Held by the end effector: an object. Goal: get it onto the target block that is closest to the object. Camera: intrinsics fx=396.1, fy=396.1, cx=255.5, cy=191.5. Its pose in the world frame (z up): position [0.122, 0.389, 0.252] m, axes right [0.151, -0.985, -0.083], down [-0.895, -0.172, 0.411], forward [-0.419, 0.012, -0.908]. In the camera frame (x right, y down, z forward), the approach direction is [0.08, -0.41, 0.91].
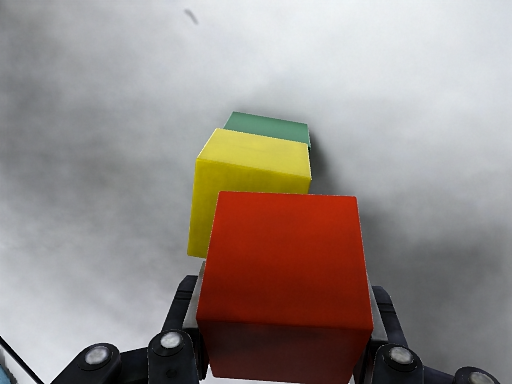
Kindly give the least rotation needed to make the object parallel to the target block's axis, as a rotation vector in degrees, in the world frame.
[-4, 23, 0]
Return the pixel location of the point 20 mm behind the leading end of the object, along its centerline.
[283, 277]
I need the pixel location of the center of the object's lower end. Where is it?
[284, 233]
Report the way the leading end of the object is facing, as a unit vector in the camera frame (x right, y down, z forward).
[0.07, -0.73, 0.68]
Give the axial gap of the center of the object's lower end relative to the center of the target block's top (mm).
15
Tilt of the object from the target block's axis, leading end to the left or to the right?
left
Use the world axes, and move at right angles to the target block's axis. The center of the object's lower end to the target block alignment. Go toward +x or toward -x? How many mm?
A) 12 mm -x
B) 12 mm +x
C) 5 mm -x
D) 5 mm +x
C
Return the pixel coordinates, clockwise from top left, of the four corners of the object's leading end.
[218, 189], [357, 194], [338, 269], [228, 263]
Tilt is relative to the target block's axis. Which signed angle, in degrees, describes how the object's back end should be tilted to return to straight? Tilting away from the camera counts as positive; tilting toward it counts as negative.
-23°
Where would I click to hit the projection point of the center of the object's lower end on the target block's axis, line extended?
[241, 236]
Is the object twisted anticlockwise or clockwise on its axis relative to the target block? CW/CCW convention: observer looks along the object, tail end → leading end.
anticlockwise
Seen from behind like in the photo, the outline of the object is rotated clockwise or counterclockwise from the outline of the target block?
counterclockwise
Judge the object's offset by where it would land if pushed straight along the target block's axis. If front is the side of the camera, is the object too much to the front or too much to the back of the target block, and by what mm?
Too much to the front, 4 mm.
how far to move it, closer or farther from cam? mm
farther, 4 mm
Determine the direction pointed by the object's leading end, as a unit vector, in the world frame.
[0.38, 0.06, -0.92]
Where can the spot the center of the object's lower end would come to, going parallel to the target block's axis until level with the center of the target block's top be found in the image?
[285, 216]
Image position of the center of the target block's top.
[245, 219]
